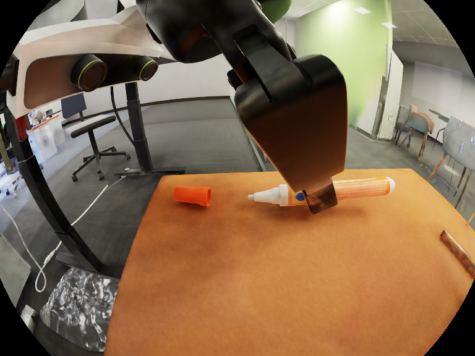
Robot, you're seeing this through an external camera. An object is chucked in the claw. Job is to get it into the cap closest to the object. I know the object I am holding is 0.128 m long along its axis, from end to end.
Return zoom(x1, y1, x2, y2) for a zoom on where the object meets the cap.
zoom(160, 140, 280, 260)
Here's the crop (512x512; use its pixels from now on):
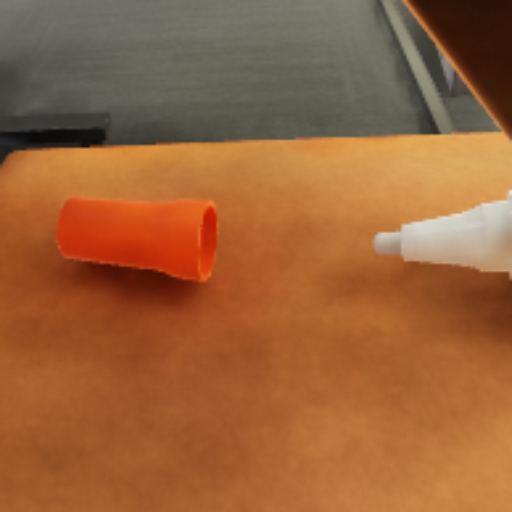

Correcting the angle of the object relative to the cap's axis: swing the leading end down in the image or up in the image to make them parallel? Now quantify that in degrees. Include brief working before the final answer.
Leading end at (373, 244)
20 mm back along its center line: (488, 237)
If it were straight, that would be at (487, 252)
The difference has a component of 14.3 px up in the image
At about 5.74 px/mm, that's 14.3 / 5.74 = 2.5 mm
Its back end leans asin(2.5 / 20) = 7° that way, so its leading end points down in the image
So: up, 7 degrees
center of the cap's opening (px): (208, 241)
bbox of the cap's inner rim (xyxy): [199, 205, 216, 276]
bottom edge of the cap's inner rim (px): (205, 276)

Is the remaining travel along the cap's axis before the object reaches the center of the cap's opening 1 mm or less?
no
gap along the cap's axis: 29.5 mm
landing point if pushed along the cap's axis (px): (208, 231)
